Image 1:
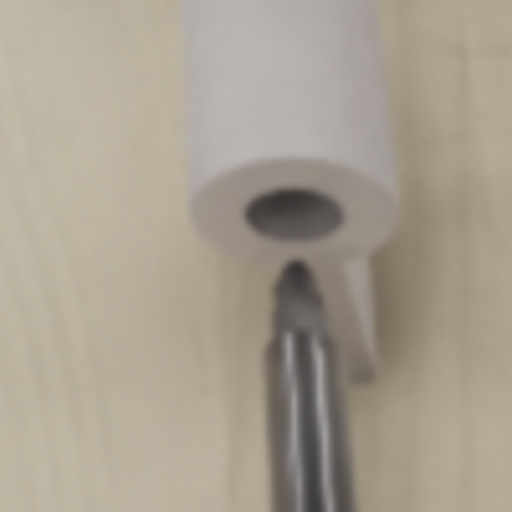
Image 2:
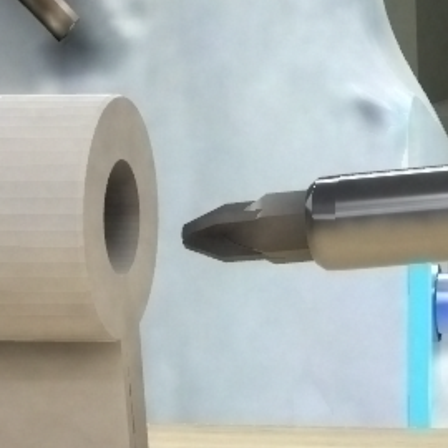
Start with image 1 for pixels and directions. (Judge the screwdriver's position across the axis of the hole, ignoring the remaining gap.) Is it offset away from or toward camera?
Away
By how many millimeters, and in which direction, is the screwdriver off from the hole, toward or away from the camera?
2.0 mm away from the camera
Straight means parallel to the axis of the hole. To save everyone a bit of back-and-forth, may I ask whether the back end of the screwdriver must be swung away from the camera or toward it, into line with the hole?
Away
